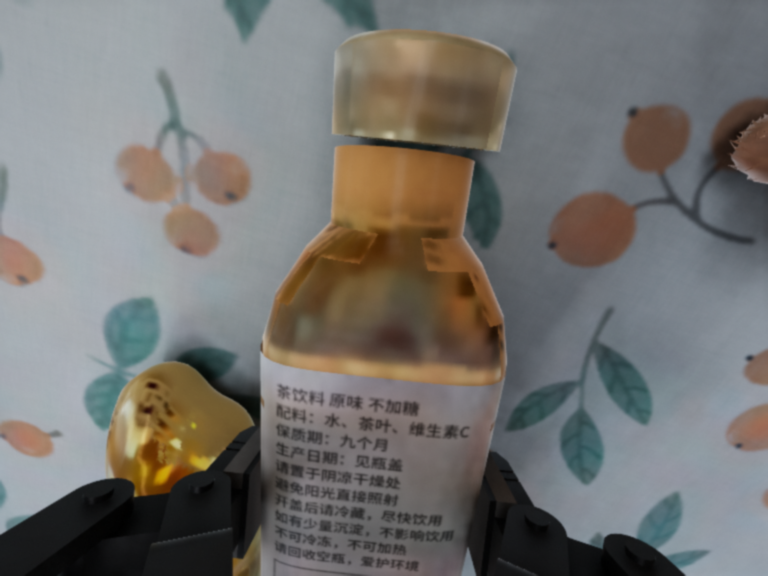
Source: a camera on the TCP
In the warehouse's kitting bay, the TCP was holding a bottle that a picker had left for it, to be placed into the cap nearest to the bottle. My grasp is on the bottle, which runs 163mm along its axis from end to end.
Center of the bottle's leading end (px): [404, 156]
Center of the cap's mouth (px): [414, 142]
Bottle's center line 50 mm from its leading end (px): [384, 336]
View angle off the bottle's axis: 85°
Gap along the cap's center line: 3.3 mm
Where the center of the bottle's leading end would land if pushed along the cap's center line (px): [406, 142]
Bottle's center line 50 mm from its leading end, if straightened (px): [385, 328]

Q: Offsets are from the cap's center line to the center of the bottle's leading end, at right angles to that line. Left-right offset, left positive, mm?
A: 2.2 mm

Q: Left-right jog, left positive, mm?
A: -2.2 mm

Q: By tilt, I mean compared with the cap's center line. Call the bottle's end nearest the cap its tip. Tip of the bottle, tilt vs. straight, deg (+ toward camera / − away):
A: -6°

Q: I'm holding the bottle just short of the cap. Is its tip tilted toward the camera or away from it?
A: Away from the camera.
